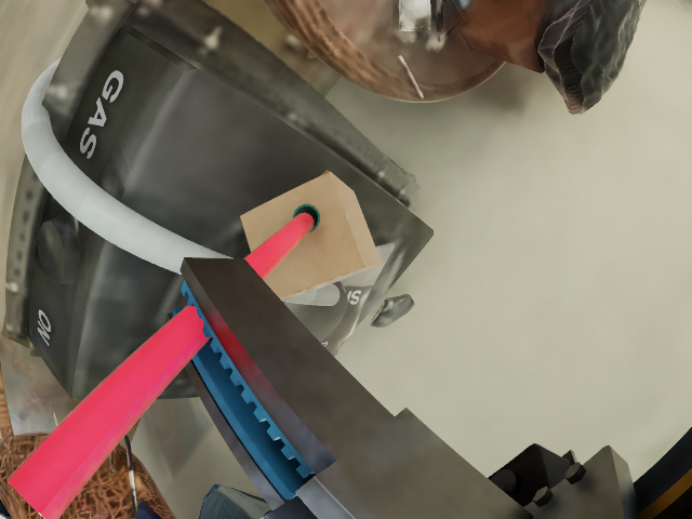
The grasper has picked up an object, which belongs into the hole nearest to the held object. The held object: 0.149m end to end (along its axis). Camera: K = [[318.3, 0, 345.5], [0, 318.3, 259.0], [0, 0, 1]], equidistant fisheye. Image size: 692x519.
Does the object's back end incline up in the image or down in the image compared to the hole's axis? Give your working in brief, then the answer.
Leading end at (304, 222)
50 mm back along its center line: (270, 252)
If it were straight, that would be at (250, 208)
The difference has a component of 37.4 px down in the image
At about 2.85 px/mm, that's 37.4 / 2.85 = 13.1 mm
Its back end leans asin(13.1 / 50) = 15° that way, so its leading end points up in the image
Answer: Down
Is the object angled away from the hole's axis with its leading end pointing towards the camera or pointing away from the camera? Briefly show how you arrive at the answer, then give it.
Leading end at (304, 222)
50 mm back along its center line: (270, 252)
If it were straight, that would be at (250, 208)
The difference has a component of 26.9 px towards the camera
At about 2.43 px/mm, that's 26.9 / 2.43 = 11.1 mm
Its back end leans asin(11.1 / 50) = 13° that way, so its leading end points away from the camera
Answer: Away
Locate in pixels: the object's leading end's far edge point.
(294, 220)
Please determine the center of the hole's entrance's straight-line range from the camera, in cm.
16.3 cm
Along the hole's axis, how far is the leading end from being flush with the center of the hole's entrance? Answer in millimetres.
4.1 mm
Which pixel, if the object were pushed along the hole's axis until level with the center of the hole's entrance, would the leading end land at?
(307, 223)
